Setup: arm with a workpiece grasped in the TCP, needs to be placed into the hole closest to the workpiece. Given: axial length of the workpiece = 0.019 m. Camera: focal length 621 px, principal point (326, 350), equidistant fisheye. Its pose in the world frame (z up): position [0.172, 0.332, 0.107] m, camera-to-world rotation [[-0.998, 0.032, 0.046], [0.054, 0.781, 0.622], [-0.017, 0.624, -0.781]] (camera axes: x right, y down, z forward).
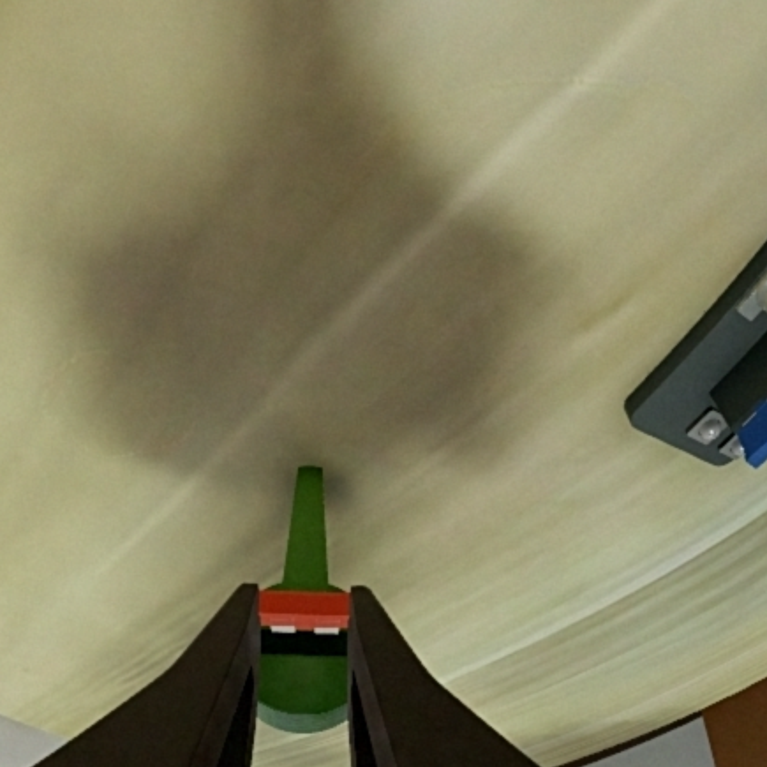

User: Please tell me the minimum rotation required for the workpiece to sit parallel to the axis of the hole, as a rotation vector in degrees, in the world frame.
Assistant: [10, -1, 0]
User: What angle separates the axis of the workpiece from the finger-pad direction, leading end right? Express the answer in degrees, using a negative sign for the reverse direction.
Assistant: 0
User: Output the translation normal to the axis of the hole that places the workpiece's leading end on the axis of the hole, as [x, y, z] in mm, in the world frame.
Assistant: [0.4, 0.0, -0.2]
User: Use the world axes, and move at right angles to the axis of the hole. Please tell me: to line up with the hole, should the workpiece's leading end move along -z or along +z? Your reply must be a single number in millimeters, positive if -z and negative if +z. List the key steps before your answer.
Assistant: Move right ≈ -0.4 mm, along [-1.00, 0.07, -0.05]
Move to the far side ≈ 0.2 mm, along [0.05, 0.00, -1.00]
z: -0.4 × -0.05 + 0.2 × -1.0 = -0.2 mm
Final answer: +0.2
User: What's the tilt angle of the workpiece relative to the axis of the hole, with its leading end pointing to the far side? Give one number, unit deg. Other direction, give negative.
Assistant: +10
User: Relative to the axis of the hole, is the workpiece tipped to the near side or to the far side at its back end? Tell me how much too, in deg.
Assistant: 10° to the near side
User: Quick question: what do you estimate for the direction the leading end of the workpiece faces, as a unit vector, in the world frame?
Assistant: [0.08, 0.98, -0.17]
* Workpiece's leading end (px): (305, 631)
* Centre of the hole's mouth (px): (303, 643)
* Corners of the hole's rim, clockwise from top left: (257, 629), (349, 632), (350, 656), (255, 653)
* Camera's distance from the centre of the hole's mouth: 13.6 cm
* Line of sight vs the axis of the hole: 24°
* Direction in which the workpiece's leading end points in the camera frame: [-0.02, 0.66, 0.75]
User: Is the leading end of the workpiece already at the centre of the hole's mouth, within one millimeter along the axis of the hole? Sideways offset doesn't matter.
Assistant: No
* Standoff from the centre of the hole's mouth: 6.3 mm
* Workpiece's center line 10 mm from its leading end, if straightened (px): (304, 609)
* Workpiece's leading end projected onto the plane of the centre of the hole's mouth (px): (305, 644)
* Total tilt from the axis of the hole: 10°
